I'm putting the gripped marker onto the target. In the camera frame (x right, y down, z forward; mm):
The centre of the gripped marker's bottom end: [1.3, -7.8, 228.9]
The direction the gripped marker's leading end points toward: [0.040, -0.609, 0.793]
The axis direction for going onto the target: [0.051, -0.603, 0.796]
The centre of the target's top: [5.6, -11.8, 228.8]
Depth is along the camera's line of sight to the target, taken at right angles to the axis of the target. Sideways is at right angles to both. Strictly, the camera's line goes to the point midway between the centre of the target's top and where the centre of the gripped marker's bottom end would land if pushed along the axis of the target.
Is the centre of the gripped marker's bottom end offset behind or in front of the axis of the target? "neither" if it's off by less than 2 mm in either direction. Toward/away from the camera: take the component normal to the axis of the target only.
Behind
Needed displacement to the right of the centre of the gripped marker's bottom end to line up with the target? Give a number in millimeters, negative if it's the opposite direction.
4.0
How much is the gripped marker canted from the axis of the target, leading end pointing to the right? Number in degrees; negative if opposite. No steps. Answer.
-1
